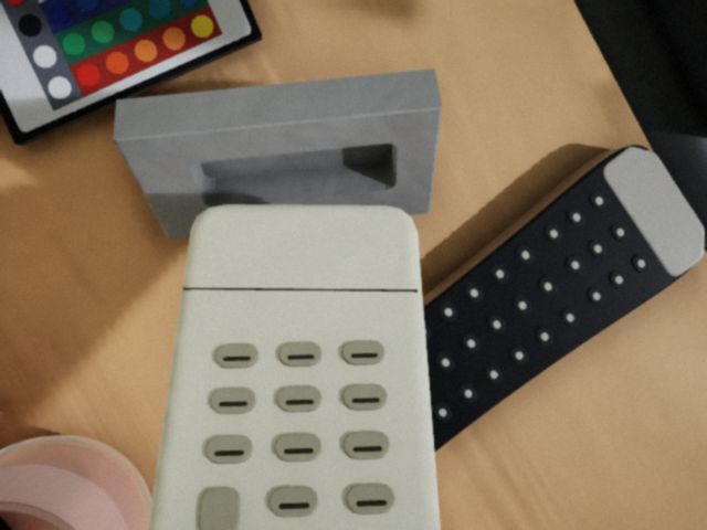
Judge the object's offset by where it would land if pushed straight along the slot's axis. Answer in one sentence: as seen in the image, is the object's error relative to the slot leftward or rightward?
Its error is rightward.

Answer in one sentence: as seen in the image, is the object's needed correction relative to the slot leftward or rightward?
Its needed correction is leftward.

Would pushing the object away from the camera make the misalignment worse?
No

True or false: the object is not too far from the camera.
True

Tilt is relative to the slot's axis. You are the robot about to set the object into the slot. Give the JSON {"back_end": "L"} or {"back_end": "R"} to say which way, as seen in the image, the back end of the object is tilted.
{"back_end": "L"}

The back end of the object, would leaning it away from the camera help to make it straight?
Yes

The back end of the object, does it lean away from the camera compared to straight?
No

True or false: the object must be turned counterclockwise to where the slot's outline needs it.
True
